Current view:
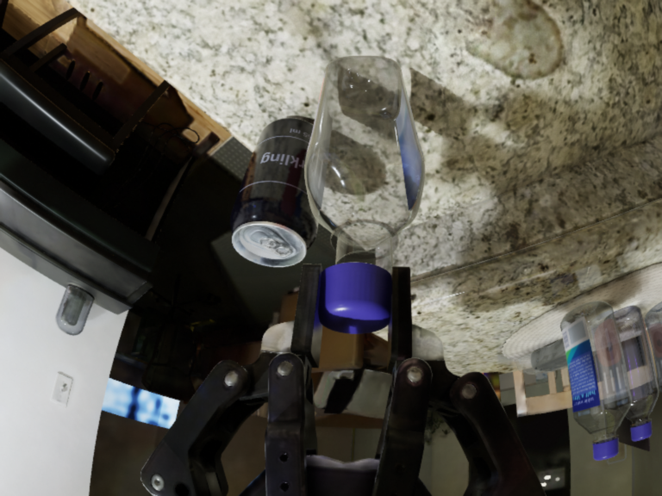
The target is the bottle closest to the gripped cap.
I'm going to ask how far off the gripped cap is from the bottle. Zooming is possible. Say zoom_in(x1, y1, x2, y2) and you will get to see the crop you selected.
zoom_in(270, 220, 420, 370)
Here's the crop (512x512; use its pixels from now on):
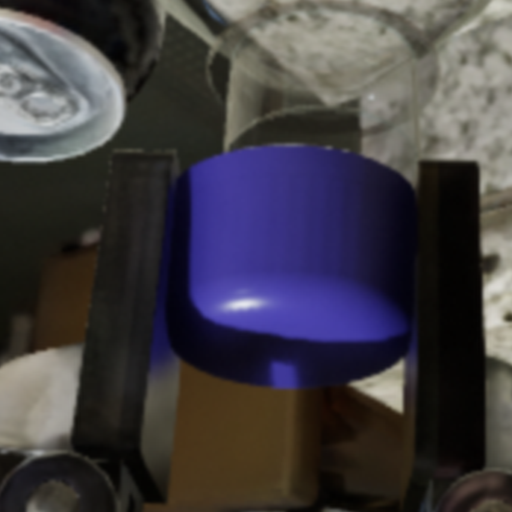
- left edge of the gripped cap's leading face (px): [167, 203]
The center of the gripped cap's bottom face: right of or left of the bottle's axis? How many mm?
4 mm left
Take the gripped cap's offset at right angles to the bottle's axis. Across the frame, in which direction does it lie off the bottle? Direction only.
left
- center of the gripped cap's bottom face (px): [292, 205]
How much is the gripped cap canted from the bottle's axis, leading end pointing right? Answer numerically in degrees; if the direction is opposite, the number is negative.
-1
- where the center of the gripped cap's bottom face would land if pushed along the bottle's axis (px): [294, 160]
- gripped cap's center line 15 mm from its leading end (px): [289, 318]
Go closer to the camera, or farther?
Farther.
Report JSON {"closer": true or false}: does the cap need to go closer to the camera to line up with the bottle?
{"closer": false}
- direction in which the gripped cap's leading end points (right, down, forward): [0.06, -0.84, 0.55]
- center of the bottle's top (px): [322, 166]
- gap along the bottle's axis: 7 mm
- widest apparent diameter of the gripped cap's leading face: 252 px
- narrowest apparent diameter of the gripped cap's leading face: 116 px
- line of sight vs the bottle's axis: 59°
